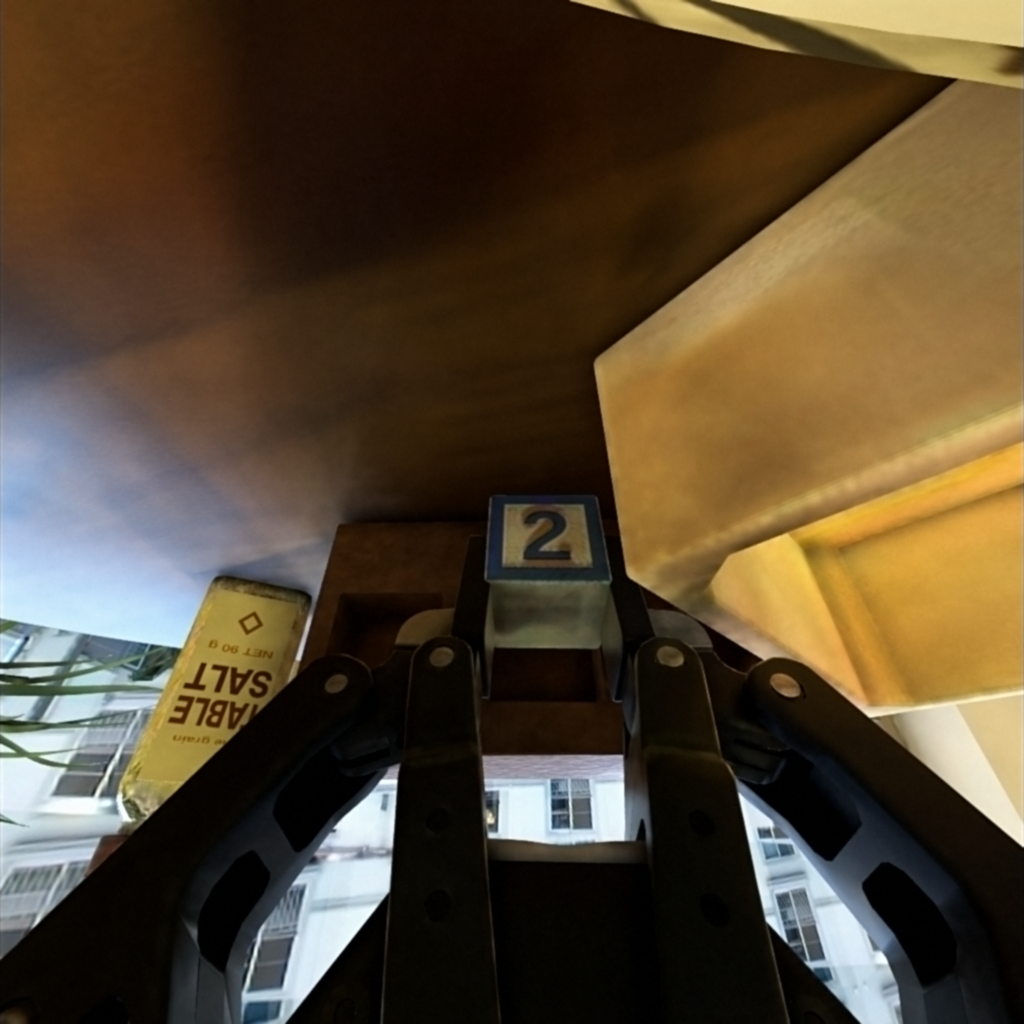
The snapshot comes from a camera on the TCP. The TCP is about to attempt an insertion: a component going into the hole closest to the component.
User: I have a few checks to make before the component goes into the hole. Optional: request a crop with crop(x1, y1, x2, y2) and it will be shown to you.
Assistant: crop(400, 530, 650, 780)
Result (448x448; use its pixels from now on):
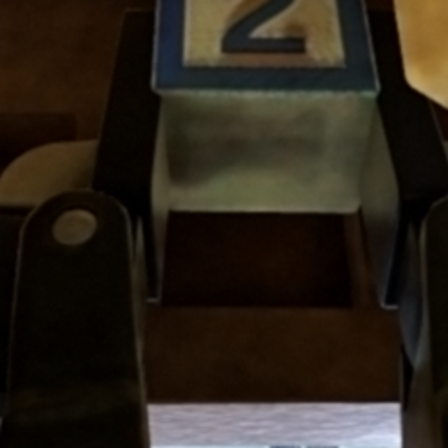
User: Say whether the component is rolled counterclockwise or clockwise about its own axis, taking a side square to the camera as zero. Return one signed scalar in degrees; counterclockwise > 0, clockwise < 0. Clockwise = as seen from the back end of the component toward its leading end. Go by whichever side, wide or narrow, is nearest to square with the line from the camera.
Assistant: 4
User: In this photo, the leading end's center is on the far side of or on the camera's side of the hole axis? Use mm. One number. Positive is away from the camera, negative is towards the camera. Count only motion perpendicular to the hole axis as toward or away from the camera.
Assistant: 8.1
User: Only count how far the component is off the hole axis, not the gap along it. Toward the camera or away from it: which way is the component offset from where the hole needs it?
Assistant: Away
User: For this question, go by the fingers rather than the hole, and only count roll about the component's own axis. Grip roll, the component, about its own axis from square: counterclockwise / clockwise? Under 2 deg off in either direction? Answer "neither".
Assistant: neither
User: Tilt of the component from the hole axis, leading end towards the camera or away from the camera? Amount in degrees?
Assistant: towards, 9 deg
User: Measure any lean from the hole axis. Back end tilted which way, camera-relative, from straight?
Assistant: Away from the camera.
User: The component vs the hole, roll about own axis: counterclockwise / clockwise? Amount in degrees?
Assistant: clockwise, 1 deg
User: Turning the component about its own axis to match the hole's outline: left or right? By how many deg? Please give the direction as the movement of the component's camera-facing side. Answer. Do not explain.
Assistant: right, 1 deg
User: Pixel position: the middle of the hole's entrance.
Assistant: [256, 200]
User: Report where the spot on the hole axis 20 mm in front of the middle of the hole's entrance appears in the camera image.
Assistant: [259, 149]
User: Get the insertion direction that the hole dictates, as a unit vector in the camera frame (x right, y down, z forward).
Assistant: [0.03, 0.61, 0.79]
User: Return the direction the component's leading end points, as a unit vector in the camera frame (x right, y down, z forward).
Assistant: [0.02, 0.73, 0.69]
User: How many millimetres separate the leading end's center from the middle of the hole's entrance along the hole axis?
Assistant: 9.6 mm
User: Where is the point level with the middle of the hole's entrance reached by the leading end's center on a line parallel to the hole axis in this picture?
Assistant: [256, 156]
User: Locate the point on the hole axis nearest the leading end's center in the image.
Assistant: [257, 177]
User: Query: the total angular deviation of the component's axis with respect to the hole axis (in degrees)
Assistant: 9 deg
